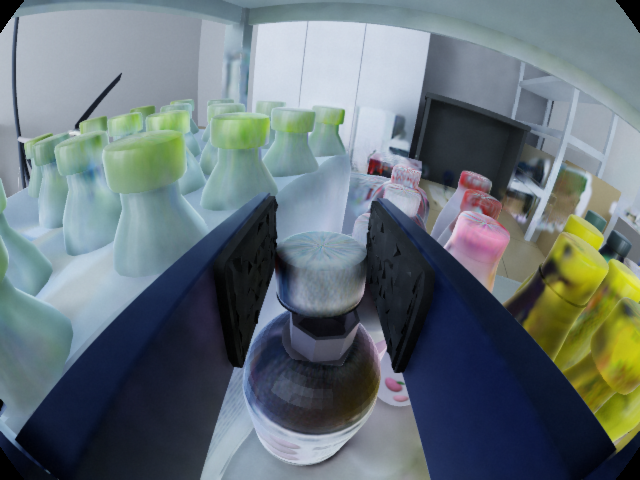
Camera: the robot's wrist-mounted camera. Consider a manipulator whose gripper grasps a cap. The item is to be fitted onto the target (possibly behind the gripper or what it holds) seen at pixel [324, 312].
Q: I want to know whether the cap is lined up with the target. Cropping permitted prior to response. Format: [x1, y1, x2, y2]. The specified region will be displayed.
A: [250, 240, 410, 400]
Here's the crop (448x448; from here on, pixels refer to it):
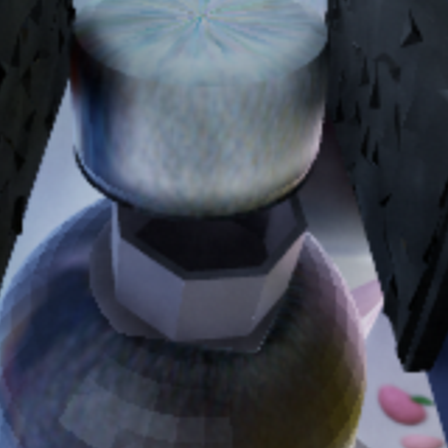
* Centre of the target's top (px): (209, 203)
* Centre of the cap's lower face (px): (195, 142)
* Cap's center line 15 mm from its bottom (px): (198, 41)
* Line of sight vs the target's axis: 42°
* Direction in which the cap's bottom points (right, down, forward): [-0.03, 0.91, 0.40]
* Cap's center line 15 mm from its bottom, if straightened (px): (209, 52)
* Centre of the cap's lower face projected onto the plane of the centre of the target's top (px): (190, 175)
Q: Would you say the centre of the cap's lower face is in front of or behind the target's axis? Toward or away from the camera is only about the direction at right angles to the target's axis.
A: Behind
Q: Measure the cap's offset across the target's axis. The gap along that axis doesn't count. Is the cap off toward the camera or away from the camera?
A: away from the camera
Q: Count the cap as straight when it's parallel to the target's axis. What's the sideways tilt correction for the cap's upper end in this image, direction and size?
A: Right, 6°
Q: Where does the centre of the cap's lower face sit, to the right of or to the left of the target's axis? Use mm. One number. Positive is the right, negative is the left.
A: -3.2
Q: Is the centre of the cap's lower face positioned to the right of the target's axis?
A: No
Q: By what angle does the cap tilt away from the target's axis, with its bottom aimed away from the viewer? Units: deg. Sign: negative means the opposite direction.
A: -8
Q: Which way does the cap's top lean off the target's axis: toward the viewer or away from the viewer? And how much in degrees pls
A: Away, 8°
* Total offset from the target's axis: 5.4 mm
